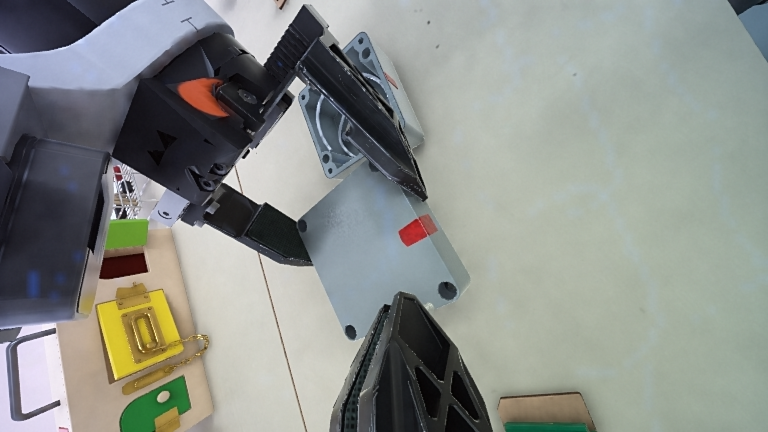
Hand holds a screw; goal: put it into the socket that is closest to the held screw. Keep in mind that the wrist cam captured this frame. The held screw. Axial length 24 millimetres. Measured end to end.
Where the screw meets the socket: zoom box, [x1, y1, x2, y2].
[380, 250, 480, 350]
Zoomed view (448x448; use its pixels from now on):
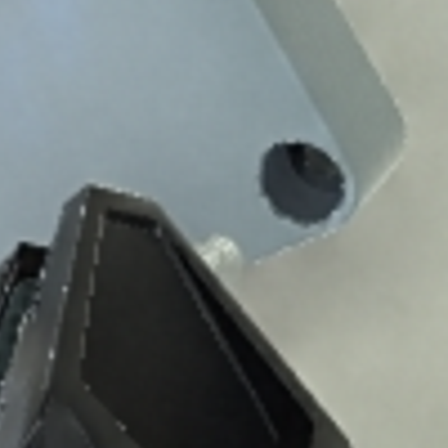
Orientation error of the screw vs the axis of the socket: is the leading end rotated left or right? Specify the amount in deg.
Can't tell exactly from this view: somewhere between 33 deg left and 17 deg right. A closer look or another angle would help.
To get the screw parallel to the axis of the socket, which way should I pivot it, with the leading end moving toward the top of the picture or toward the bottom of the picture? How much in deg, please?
Can't tell exactly from this view: probably between 18 deg up and 33 deg down. I'd look again from closer, or from another side.
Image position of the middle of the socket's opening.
(300, 183)
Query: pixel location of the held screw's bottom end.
(225, 257)
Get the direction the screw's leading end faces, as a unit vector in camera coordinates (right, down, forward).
[0.63, 0.00, 0.78]
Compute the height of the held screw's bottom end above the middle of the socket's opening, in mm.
20.6 mm
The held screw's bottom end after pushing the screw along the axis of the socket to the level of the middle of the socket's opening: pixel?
(295, 180)
